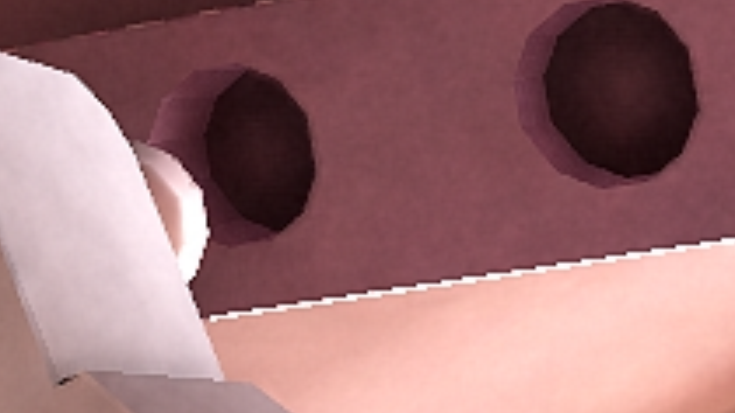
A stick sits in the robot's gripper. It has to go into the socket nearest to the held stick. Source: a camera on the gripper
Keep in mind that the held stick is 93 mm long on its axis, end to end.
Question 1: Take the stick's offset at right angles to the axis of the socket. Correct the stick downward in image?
No
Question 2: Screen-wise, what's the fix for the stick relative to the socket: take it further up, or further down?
Take it further up on the screen.
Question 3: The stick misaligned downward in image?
Yes
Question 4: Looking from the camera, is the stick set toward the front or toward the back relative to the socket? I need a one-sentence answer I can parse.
It is set toward the back.
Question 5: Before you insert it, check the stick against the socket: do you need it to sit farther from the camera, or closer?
Closer
